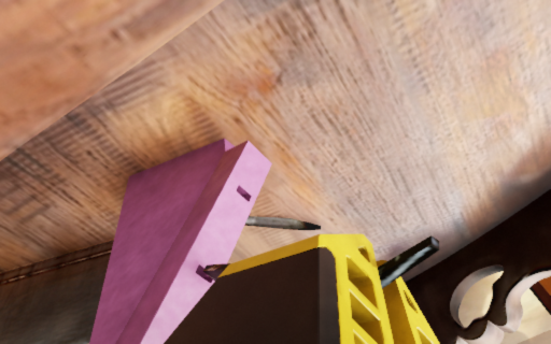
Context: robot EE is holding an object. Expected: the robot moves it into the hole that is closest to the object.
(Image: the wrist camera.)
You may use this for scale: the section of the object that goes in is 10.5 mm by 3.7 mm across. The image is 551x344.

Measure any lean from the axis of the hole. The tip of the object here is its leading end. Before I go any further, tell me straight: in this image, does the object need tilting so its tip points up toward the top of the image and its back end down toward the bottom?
No
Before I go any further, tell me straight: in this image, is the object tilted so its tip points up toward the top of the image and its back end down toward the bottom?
Yes
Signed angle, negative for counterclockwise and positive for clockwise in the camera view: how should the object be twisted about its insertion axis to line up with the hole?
-6°
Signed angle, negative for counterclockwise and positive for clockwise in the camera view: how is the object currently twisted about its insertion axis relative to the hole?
6°
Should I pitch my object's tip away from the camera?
No.
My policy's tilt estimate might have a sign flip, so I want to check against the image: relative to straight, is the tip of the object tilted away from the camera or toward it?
The tip is tilted away from the camera.
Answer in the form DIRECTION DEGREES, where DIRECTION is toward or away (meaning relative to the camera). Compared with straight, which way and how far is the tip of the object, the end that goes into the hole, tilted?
away 12
